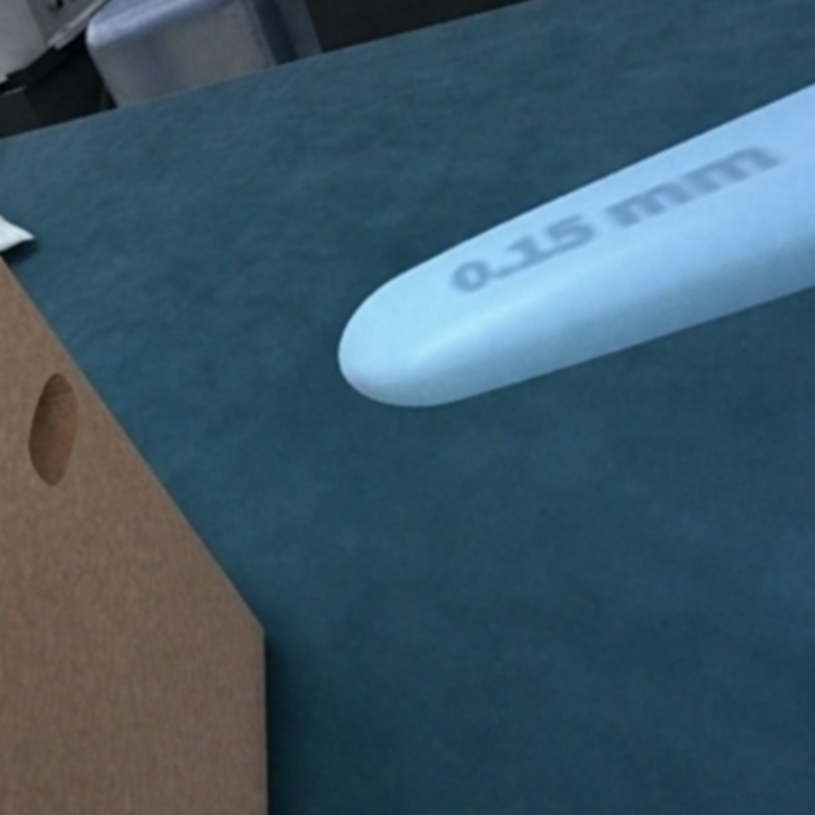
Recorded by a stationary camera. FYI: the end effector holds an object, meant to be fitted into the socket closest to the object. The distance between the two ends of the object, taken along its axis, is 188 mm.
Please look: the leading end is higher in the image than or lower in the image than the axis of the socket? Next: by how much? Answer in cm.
lower, 0.05 cm
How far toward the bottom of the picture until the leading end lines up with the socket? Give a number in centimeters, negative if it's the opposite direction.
-0.05
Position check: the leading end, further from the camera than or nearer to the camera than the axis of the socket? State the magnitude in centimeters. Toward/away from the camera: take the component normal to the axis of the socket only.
0.00 cm
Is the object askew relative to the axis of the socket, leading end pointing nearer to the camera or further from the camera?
further
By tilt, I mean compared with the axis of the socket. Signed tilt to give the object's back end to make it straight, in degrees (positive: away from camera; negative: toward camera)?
+6°
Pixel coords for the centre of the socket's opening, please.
[55, 426]
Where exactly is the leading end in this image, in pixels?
[341, 367]
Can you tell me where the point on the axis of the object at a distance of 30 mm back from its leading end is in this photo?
[758, 214]
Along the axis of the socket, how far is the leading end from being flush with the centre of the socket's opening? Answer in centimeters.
3.34 cm
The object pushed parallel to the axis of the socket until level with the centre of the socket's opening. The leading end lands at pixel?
[56, 430]
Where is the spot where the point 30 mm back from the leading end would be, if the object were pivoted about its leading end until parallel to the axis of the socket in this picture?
[772, 272]
